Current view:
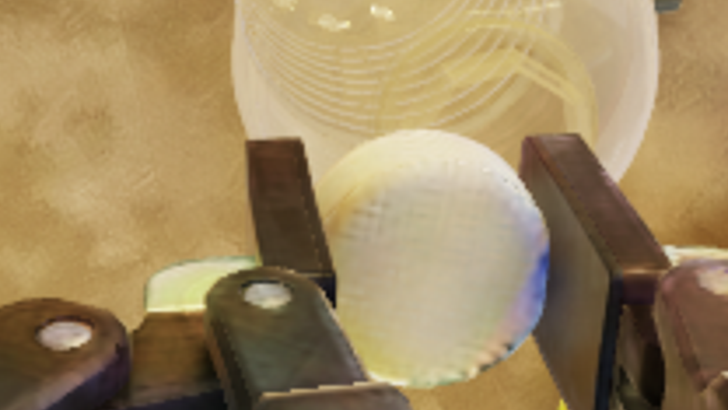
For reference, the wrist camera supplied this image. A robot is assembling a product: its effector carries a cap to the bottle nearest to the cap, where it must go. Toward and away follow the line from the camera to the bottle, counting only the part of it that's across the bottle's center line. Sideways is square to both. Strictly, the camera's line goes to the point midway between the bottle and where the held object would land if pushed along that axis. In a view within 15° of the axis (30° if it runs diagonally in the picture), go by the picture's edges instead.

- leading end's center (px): (414, 244)
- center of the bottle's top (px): (501, 153)
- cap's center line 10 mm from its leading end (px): (430, 278)
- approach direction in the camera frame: [0.01, -0.34, 0.94]
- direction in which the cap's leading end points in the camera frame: [-0.02, -0.34, 0.94]
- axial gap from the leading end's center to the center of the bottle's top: 10.9 mm
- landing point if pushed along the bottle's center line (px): (402, 212)
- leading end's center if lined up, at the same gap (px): (520, 182)
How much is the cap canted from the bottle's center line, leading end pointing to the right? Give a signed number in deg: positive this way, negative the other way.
-1
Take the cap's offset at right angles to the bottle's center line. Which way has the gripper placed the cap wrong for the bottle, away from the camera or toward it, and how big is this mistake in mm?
Away from the camera, 1.3 mm.
